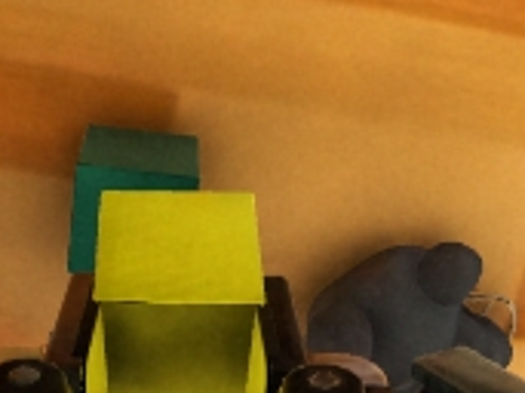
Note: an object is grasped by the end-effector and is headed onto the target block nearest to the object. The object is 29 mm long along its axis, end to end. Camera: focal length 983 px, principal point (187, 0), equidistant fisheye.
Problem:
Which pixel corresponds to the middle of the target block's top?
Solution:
(131, 227)
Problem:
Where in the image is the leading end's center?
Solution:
(175, 244)
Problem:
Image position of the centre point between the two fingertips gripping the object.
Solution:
(176, 313)
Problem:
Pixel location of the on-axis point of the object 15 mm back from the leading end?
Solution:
(176, 299)
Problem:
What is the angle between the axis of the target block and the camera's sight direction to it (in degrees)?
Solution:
25
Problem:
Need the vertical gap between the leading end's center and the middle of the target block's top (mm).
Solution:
36.4
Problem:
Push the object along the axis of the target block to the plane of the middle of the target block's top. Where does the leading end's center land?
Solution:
(177, 175)
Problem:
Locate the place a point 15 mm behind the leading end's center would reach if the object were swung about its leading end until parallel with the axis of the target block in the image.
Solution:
(175, 279)
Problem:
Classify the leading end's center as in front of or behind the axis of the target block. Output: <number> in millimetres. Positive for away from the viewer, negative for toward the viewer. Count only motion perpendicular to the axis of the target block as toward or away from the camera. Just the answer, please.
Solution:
-14.2
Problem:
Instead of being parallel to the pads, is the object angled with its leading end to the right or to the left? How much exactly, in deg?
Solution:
0°
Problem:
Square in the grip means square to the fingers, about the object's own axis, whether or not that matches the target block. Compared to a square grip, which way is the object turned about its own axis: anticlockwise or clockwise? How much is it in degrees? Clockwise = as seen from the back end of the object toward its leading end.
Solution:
0°
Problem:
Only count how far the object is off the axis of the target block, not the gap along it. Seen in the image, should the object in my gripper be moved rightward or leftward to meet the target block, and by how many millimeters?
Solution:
Leftward, 9.8 mm
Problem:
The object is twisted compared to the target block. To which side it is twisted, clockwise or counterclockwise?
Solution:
Counterclockwise
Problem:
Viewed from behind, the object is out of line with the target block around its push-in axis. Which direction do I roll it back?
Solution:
Clockwise
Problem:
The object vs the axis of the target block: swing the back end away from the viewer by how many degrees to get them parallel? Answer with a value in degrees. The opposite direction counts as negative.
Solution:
-18
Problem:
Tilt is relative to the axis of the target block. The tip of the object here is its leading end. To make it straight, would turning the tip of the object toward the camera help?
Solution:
No
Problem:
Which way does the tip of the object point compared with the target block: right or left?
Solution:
Left
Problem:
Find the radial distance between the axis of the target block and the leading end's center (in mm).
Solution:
17.2
